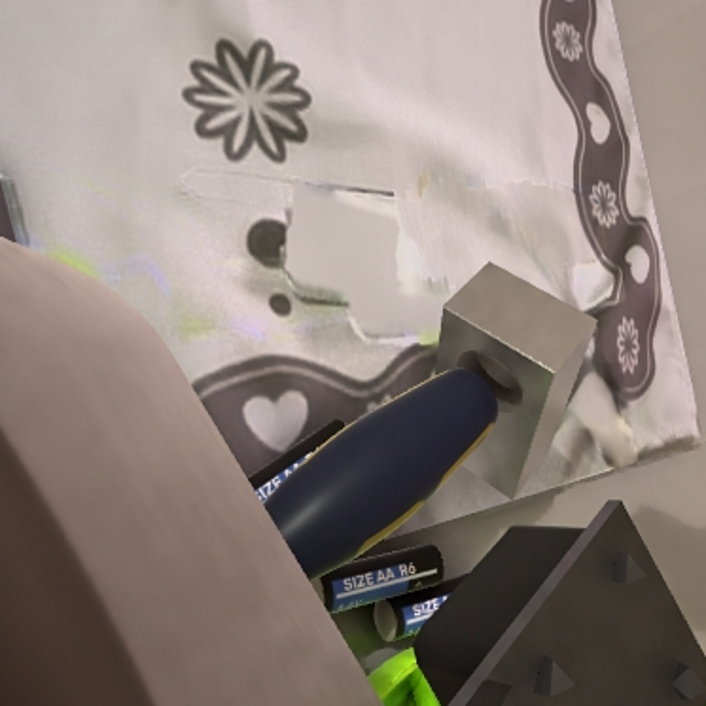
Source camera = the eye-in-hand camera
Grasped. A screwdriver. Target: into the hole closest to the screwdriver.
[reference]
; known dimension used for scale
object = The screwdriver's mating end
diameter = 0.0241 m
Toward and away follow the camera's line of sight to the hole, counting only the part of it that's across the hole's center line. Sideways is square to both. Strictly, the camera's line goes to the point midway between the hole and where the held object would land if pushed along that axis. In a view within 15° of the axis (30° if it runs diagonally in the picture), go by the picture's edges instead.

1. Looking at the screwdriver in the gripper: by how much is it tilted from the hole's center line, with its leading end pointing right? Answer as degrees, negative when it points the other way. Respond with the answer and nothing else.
9

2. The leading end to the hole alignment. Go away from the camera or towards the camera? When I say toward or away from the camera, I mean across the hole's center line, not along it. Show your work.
Leading end at (476, 394), hole at (488, 382)
Gap along the axis ≈ 9.5 mm
Pushed straight in, it lands at (493, 374)
Its miss has a component of 8.3 px towards the camera
Scale that way ≈ 1.79 px/mm
Offset = 8.3 / 1.79 = 4.6 mm
Answer: away

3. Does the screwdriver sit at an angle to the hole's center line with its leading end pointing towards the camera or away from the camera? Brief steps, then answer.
If it were straight, the screwdriver would be seen about 57° from end-on
It's seen about 56° from end-on
Its back end leans 57 - 56 = 1° towards the camera, so its leading end points away from the camera
Answer: away

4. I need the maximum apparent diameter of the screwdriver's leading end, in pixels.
66 px

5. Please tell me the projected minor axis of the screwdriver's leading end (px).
36 px

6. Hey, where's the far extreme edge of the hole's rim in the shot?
(474, 397)

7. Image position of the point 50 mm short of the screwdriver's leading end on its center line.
(352, 490)

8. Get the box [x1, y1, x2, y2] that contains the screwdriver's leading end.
[452, 365, 501, 422]

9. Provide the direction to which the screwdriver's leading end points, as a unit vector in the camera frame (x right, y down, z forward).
[0.70, -0.43, 0.57]

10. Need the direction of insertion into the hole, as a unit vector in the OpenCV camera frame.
[0.61, -0.55, 0.58]

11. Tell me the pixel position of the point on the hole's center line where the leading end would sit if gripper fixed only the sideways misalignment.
(472, 401)
